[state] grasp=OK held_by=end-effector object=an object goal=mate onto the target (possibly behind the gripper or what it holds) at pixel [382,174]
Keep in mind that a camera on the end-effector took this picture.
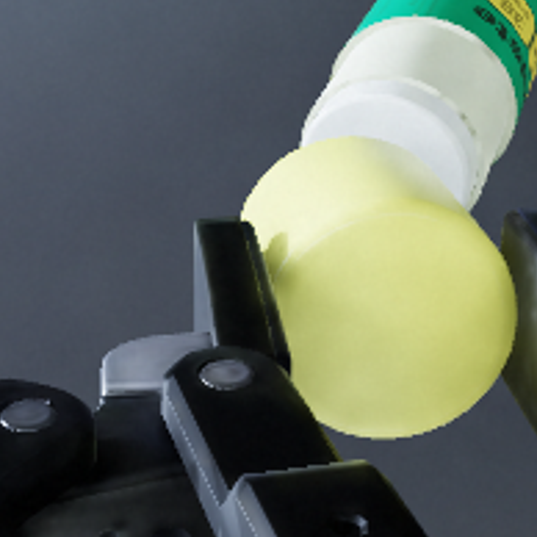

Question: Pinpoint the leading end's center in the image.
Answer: (347, 242)
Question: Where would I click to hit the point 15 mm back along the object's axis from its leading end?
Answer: (368, 282)
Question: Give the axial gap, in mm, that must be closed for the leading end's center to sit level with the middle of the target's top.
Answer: 12 mm
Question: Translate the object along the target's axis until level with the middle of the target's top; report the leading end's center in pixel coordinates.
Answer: (368, 203)
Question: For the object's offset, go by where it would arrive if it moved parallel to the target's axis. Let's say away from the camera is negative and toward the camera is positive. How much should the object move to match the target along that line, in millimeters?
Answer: +5 mm
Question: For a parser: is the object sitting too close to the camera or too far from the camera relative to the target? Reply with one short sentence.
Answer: It is too far from the camera.
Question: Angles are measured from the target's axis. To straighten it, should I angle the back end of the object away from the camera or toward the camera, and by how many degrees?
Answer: Away from the camera, 21 degrees
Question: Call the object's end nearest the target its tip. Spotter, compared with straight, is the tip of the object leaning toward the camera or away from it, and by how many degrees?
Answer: Away from the camera, 21°
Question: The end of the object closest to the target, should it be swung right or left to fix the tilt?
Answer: It should be swung right.
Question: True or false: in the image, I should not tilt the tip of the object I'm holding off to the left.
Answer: True
